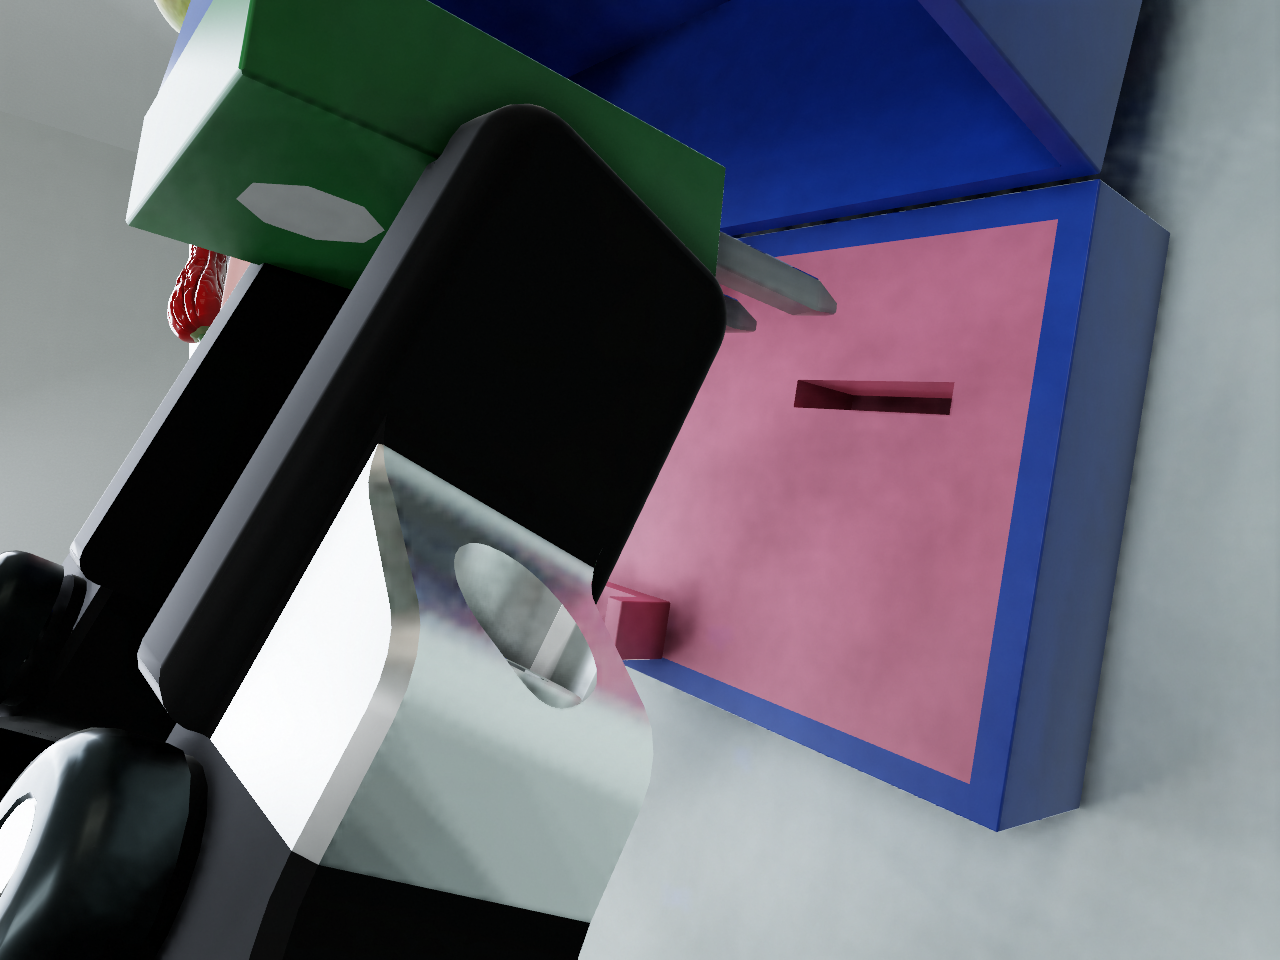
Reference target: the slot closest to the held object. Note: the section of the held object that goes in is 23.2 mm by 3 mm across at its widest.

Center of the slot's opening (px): [867, 395]
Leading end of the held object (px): [752, 326]
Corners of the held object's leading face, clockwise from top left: [682, 334], [840, 298], [838, 317], [680, 350]
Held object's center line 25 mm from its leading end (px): [555, 247]
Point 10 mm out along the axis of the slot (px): [818, 382]
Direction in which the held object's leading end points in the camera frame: [0.76, 0.16, 0.64]
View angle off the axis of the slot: 38°
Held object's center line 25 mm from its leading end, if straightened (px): [551, 262]
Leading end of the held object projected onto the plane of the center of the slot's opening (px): [916, 379]
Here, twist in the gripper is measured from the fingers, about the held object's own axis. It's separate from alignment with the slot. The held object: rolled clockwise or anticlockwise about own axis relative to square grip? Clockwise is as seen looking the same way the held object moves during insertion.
Anticlockwise
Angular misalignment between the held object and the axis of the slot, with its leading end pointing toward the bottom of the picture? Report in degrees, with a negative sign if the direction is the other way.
3
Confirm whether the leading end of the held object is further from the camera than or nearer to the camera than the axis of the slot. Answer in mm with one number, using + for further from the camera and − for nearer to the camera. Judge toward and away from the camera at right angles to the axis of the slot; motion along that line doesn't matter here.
-6
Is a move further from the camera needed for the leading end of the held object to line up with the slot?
Yes
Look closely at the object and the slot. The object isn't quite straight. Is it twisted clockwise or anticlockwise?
anticlockwise
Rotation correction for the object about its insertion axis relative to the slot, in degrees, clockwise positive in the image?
+8
